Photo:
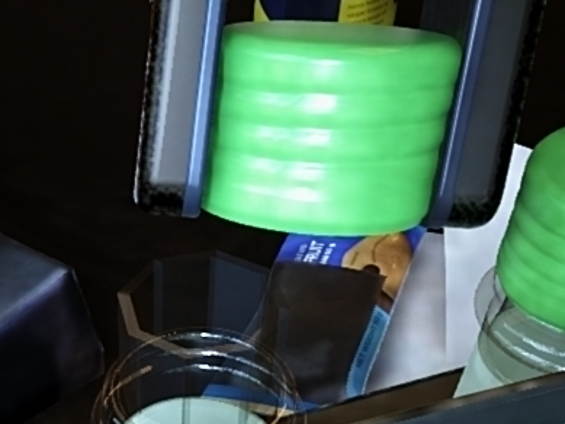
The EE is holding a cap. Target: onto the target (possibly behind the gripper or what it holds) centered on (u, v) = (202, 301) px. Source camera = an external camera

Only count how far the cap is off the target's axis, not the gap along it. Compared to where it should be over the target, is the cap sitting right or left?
right
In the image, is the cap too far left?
No
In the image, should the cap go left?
Yes
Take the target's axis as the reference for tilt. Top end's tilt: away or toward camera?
away
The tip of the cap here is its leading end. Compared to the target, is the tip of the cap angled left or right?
Left.
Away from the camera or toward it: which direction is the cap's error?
Away from the camera.
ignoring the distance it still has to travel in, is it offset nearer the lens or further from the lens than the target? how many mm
further from the lens, 3 mm
